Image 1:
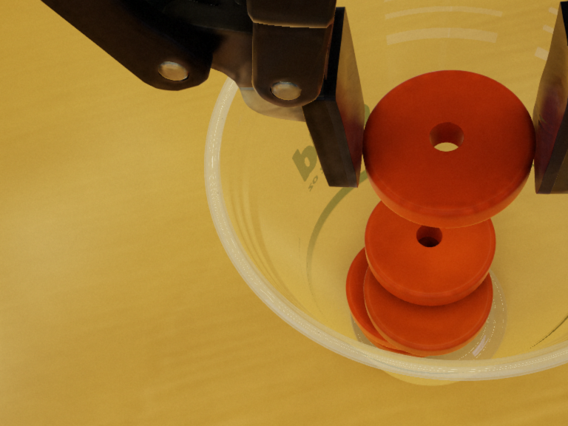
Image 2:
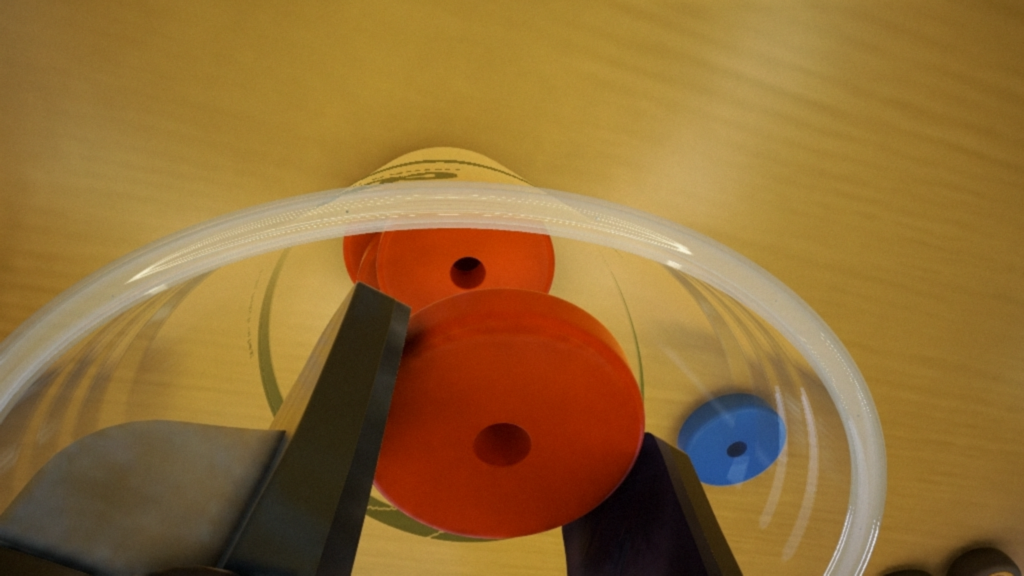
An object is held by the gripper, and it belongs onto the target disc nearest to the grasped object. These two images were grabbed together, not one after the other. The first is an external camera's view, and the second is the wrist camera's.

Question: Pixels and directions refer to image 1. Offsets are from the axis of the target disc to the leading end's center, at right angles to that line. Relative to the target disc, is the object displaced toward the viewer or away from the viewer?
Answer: Away from the viewer

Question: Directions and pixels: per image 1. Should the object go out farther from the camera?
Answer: No

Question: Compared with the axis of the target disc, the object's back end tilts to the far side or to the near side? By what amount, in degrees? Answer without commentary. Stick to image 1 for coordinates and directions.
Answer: near side, 2.5 degrees

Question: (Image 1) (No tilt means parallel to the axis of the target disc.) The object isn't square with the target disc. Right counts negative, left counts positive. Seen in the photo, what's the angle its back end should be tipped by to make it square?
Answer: -2.6°
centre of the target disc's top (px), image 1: [429, 235]
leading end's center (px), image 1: [445, 156]
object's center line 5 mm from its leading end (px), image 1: [446, 145]
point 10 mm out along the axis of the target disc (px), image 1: [430, 220]
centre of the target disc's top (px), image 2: [467, 273]
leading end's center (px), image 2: [499, 399]
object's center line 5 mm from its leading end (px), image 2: [501, 423]
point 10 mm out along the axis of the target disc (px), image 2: [470, 296]
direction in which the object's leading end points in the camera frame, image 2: [-0.06, -0.47, 0.88]
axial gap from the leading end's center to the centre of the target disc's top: 42.0 mm
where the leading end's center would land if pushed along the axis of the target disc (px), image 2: [479, 273]
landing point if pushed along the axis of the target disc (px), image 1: [436, 231]
